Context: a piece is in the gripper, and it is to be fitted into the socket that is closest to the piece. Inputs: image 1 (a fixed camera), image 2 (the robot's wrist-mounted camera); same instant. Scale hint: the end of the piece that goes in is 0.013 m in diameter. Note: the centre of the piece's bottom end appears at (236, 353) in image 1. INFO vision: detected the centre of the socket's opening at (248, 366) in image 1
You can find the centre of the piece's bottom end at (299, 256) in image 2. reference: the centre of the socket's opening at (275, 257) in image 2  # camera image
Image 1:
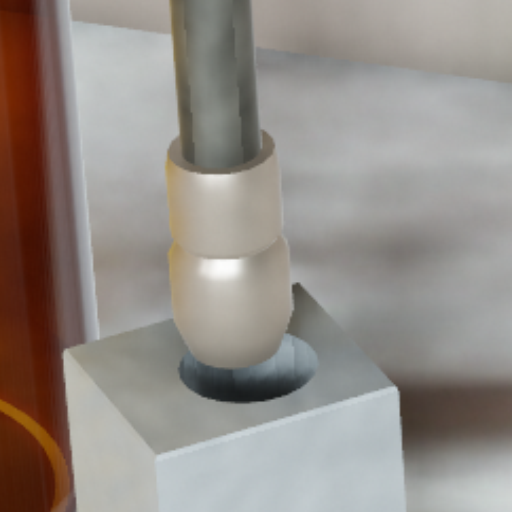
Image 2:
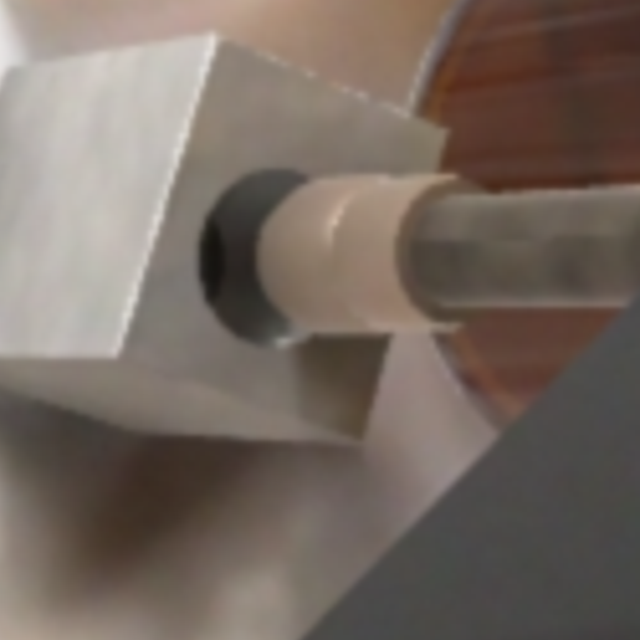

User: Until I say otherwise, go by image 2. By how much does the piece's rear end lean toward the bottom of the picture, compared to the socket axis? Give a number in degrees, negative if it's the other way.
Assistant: 0.3
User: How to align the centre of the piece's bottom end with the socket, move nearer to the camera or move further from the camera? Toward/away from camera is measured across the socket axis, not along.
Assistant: Nearer
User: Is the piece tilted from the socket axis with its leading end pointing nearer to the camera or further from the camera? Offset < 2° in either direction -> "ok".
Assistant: ok
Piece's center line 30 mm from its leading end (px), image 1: (218, 113)
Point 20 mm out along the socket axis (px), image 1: (236, 207)
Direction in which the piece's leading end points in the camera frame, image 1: [0.08, 0.87, 0.49]
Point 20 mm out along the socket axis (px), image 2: (393, 252)
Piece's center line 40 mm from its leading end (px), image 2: (554, 248)
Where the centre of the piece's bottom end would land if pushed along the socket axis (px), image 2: (294, 256)
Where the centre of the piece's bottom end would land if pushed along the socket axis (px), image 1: (236, 360)
